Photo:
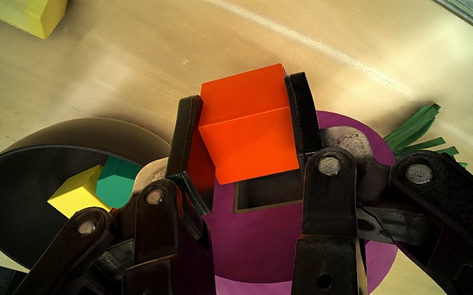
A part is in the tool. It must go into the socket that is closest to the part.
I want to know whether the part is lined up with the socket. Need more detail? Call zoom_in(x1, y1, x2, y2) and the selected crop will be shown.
zoom_in(150, 35, 410, 295)
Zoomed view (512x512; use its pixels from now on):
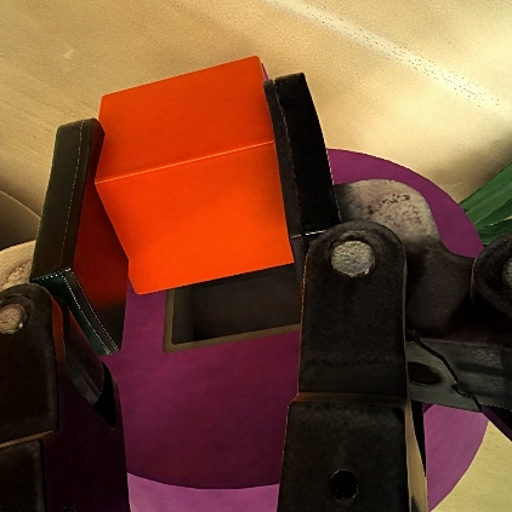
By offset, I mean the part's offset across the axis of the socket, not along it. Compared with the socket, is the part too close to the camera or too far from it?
Too close
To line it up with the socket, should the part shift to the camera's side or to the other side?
the other side
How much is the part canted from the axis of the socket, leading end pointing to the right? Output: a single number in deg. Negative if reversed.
-1
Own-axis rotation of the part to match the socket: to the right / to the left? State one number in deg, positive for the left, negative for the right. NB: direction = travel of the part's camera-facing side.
3
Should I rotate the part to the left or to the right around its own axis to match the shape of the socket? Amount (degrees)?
Left, 3°
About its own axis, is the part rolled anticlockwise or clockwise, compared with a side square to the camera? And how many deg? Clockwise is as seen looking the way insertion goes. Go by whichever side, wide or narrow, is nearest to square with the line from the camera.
Clockwise, 8°
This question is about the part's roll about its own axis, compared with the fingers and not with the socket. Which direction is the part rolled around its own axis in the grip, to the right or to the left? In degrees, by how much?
Right, 3°
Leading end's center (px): [215, 227]
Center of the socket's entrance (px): [244, 278]
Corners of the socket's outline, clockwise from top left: [176, 246], [309, 219], [326, 319], [171, 345]
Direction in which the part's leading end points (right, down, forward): [0.28, 0.75, 0.60]
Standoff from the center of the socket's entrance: 25 mm
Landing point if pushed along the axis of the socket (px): [244, 310]
